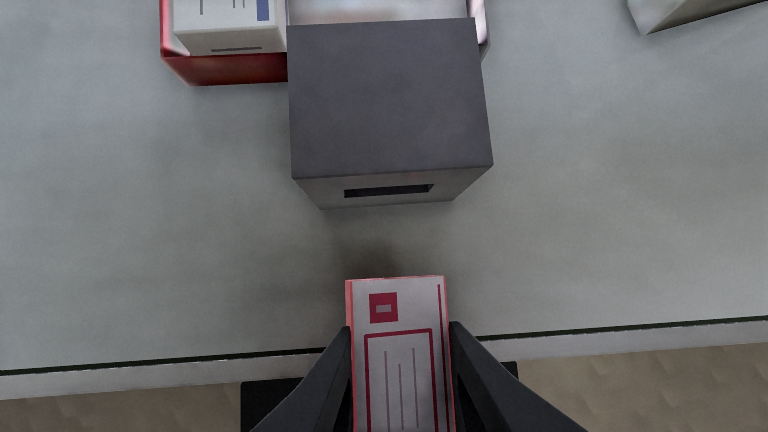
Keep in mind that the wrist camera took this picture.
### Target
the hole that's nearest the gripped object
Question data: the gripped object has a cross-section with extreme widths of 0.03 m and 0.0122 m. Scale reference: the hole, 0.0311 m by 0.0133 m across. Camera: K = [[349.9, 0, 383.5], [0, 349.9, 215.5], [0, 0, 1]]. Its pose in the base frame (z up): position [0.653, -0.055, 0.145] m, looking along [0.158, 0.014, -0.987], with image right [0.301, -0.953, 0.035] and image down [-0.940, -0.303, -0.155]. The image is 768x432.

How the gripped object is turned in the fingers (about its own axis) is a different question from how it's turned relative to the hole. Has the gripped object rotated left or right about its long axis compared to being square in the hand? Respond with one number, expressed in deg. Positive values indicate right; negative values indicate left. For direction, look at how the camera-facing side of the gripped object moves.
15

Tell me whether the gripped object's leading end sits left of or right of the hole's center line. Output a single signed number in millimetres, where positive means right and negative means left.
-0.2

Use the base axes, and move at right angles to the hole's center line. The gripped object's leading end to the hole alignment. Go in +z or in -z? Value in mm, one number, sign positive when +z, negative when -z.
-6.2

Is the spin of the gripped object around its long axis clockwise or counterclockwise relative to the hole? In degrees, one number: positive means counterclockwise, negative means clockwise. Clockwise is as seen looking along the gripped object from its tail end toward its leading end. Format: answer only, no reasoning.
-11

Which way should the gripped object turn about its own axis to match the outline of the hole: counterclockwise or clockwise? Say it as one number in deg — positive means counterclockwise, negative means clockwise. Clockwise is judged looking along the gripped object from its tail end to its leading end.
11

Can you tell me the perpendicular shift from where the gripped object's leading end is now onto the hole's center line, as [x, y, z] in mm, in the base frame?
[0.2, -0.5, -6.2]

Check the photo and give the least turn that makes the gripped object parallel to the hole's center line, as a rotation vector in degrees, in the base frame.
[0, 1, 2]

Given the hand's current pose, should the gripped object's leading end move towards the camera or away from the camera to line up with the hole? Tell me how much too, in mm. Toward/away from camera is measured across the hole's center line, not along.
Away, 6.2 mm

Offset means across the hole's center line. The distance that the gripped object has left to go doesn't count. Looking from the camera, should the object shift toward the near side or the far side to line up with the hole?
Far side

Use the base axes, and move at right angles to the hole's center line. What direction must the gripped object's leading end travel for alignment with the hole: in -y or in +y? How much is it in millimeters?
-y, 0.5 mm

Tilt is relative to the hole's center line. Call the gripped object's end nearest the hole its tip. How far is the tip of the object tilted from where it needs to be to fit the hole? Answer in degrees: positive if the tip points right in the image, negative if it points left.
+2°

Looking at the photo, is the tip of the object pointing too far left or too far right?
It's pointing too far right.
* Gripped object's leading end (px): (394, 277)
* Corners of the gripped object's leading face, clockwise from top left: (344, 280), (431, 275), (445, 275), (349, 281)
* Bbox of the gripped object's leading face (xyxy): [344, 275, 445, 281]
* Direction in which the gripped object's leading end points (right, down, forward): [-0.05, -0.99, 0.14]
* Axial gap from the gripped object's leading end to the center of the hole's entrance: 29.8 mm
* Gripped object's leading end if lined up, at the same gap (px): (394, 277)
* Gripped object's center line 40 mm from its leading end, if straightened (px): (404, 411)
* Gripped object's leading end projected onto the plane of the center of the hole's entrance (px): (386, 187)
